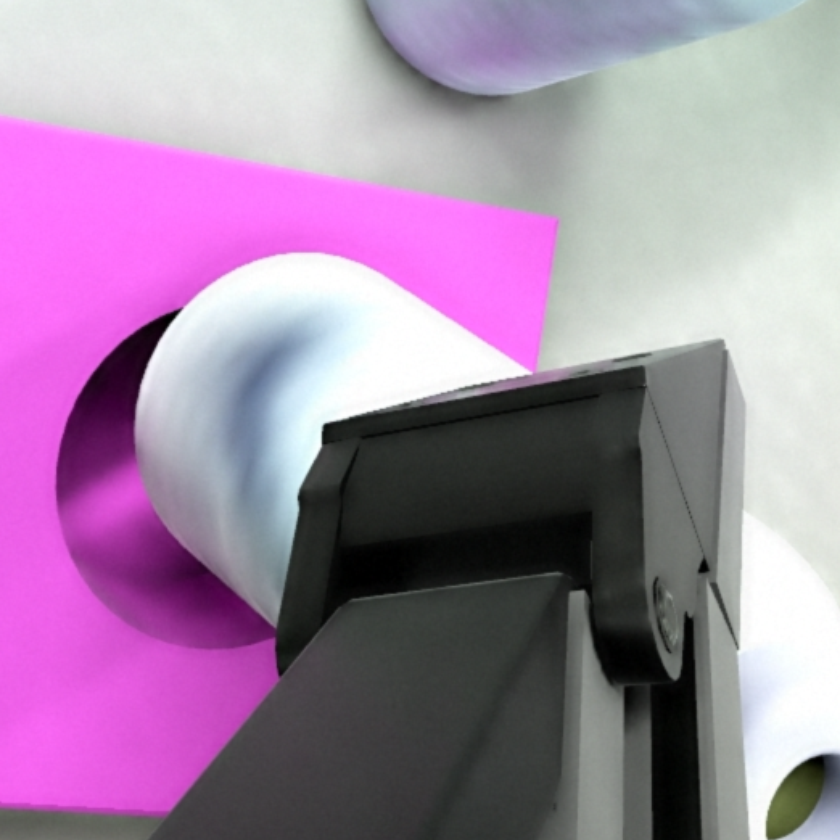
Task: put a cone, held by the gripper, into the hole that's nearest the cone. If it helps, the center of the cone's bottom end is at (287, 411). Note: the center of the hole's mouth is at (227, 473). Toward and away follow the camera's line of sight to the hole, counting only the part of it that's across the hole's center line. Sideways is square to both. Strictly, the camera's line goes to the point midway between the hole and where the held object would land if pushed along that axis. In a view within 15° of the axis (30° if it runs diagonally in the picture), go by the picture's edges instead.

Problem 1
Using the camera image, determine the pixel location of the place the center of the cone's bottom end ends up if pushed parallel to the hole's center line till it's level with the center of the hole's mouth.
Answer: (268, 401)
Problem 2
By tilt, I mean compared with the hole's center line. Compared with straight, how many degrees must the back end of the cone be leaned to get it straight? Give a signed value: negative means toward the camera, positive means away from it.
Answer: -7°
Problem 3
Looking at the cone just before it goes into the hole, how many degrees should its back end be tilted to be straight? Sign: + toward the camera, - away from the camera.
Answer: +7°
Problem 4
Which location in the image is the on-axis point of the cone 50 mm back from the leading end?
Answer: (440, 527)
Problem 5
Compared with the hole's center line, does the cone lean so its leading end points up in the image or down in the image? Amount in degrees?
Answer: up, 4 degrees
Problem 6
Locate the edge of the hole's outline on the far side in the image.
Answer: (365, 556)
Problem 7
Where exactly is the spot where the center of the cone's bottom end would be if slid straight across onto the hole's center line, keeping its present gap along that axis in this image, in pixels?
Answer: (245, 486)
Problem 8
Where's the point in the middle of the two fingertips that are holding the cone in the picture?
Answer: (663, 583)
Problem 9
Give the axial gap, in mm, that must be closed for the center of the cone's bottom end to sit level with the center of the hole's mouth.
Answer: 10 mm
